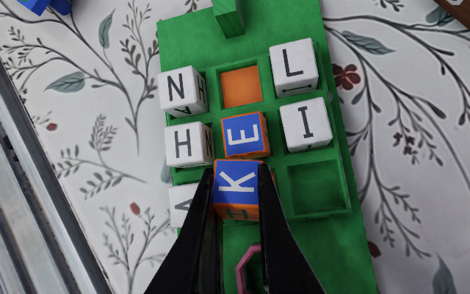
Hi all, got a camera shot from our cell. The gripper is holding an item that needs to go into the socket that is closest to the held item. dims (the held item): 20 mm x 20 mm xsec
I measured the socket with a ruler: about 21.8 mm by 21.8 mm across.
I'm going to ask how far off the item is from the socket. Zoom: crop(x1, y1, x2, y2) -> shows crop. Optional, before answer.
crop(210, 140, 320, 250)
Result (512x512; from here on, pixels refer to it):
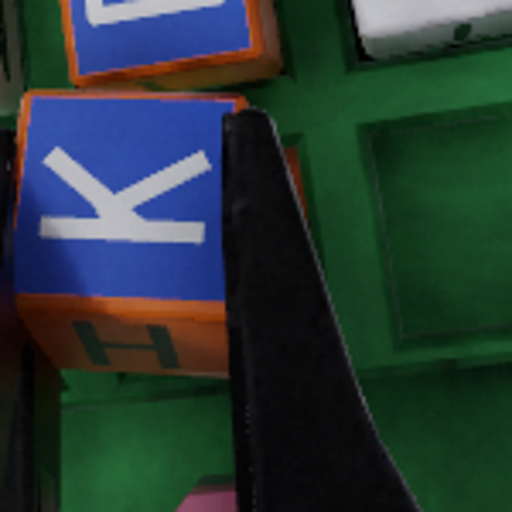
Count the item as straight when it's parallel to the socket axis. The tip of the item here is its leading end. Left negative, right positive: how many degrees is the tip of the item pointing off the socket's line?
-5°
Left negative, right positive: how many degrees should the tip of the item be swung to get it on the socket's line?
5°
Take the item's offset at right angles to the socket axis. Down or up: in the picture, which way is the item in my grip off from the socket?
down
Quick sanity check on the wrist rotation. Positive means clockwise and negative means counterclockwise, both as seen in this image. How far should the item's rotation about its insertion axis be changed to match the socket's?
-9°
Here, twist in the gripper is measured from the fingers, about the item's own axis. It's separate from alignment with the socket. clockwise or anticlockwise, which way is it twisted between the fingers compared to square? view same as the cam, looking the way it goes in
clockwise
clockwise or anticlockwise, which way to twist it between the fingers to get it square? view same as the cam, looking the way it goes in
anticlockwise
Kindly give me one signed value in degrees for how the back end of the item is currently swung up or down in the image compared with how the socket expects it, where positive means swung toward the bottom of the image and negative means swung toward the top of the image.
-22°
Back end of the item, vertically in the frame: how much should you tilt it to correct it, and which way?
22°, down
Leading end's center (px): (148, 272)
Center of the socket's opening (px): (211, 258)
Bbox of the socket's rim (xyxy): [92, 135, 337, 381]
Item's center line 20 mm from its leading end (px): (123, 194)
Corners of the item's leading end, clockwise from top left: (57, 173), (255, 179), (248, 381), (34, 370)
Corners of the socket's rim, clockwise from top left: (92, 166), (302, 135), (337, 356), (121, 381)
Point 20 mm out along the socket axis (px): (178, 268)
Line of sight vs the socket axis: 9°
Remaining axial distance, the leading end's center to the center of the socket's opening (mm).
Can't tell exactly from nearly end-on: roughly 8 to 23 mm. A look from the side would settle it.
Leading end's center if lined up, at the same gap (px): (185, 266)
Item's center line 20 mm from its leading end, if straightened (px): (99, 285)
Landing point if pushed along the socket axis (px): (178, 264)
